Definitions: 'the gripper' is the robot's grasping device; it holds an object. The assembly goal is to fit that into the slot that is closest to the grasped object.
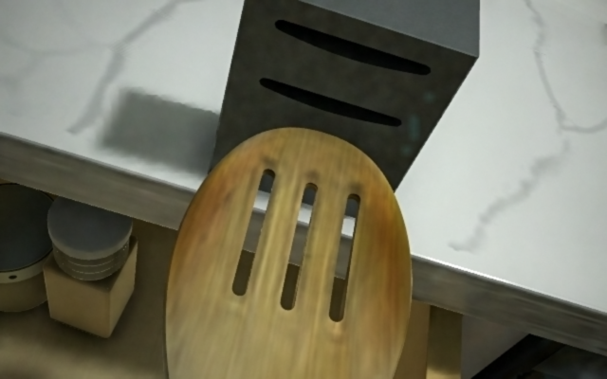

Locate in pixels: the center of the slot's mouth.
(330, 105)

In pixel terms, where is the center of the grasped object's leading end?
(323, 133)

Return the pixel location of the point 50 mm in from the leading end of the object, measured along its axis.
(293, 279)

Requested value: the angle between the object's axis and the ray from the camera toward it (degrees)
48°

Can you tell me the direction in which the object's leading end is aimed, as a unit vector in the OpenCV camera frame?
[0.17, -0.78, 0.60]

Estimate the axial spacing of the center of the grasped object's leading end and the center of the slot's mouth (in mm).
16 mm

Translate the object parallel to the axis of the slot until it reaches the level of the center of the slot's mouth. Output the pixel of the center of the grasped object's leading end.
(331, 97)

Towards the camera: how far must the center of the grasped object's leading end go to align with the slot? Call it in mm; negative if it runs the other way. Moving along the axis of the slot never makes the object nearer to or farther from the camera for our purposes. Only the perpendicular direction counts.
-3
